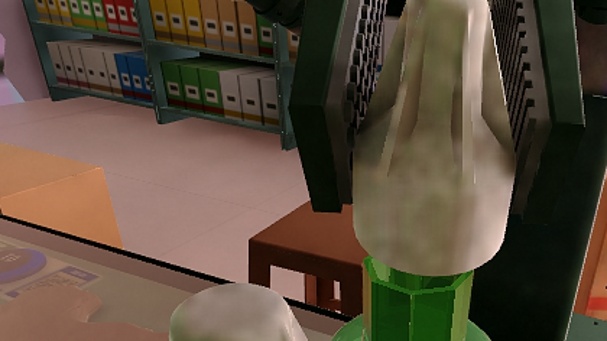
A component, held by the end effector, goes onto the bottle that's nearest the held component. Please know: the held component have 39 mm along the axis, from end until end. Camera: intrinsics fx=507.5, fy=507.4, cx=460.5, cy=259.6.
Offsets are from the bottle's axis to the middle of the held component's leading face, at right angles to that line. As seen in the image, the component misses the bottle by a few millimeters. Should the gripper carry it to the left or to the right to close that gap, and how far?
To the left, 1.7 mm
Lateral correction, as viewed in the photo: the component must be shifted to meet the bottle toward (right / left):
Left
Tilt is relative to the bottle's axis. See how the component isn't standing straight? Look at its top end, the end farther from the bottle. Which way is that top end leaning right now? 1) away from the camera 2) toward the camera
2
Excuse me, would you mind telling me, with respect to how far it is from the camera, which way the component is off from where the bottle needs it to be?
Too near the camera
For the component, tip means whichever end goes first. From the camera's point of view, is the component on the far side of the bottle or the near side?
The near side
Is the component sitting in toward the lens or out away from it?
in
